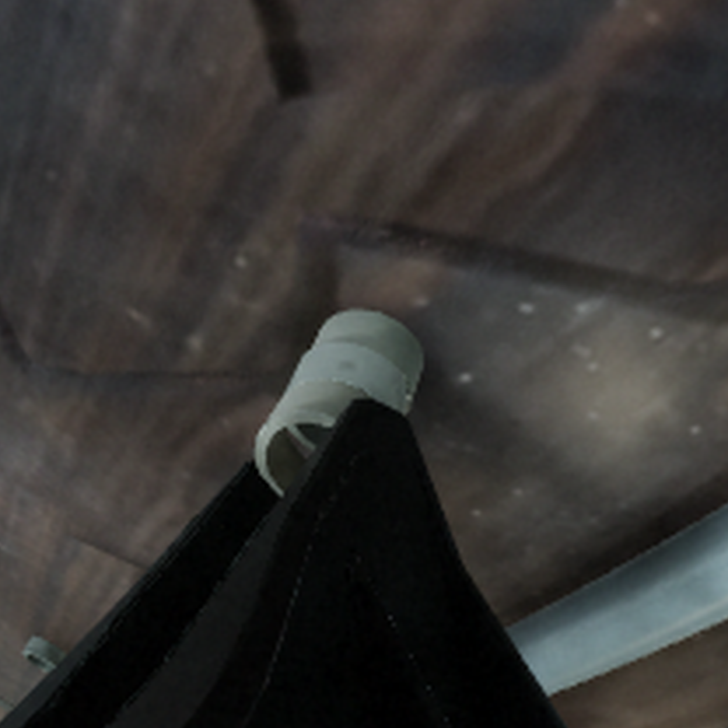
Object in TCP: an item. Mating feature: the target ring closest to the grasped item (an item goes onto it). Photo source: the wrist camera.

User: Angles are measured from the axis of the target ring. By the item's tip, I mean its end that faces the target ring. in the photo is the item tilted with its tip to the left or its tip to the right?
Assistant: right
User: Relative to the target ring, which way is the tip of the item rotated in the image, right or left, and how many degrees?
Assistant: Right, 4 degrees
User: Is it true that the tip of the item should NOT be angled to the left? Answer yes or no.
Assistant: no
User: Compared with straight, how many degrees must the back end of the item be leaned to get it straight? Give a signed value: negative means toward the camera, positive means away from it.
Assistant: +13°
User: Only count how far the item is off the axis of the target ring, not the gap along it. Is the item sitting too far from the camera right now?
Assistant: No
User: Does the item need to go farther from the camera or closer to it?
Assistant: Farther from the camera, by 2 mm.
